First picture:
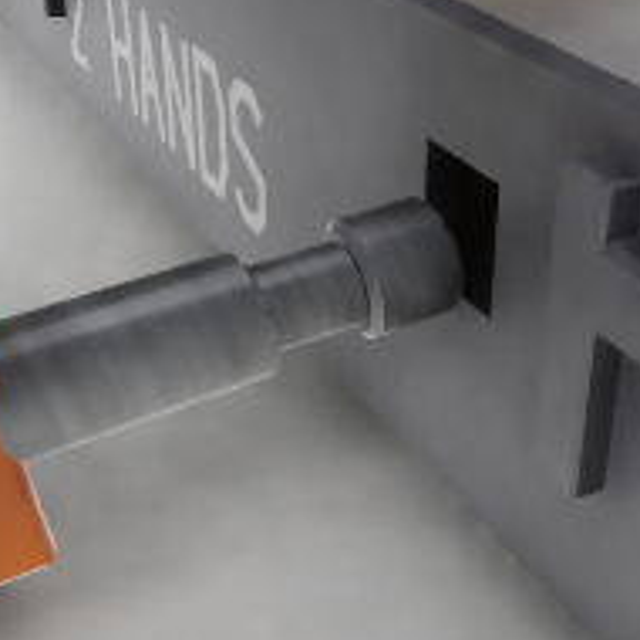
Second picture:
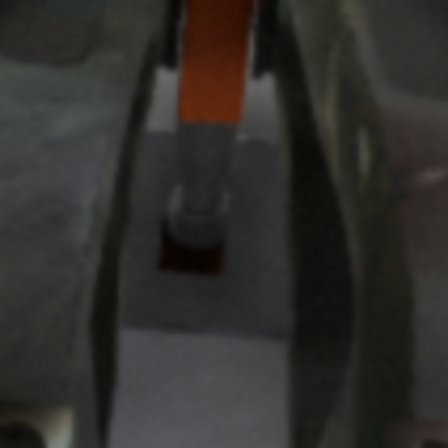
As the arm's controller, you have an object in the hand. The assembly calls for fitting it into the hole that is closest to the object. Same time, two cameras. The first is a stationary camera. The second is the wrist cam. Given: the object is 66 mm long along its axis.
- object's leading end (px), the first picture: (437,252)
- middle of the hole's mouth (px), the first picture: (459,227)
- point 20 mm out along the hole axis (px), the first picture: (158,277)
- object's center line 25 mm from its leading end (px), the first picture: (58,376)
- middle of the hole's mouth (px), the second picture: (193,246)
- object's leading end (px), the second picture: (197,231)
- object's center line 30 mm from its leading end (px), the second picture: (211,66)
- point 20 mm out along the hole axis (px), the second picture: (203,157)
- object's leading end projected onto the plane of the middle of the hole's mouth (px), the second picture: (196,236)
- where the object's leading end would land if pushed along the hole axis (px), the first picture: (455,249)

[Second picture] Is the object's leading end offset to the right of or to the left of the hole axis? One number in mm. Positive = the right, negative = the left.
0.3

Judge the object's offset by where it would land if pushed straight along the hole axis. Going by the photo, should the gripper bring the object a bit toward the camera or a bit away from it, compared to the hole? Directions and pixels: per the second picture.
A bit toward the camera, 1.8 mm.

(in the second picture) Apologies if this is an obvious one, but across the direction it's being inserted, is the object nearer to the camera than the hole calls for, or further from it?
further

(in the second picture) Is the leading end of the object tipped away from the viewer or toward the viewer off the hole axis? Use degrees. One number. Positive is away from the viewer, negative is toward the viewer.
-8

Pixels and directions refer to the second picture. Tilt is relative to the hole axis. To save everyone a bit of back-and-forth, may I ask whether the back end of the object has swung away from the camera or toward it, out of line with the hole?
Away

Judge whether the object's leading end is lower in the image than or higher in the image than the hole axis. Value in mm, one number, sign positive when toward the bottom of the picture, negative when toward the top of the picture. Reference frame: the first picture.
1.4

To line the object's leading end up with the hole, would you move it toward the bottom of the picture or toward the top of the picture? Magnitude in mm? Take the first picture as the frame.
up, 1.4 mm

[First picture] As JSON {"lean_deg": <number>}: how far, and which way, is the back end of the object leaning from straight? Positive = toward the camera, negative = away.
{"lean_deg": -2}

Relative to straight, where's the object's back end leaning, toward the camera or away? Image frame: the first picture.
It's leaning away from the camera.
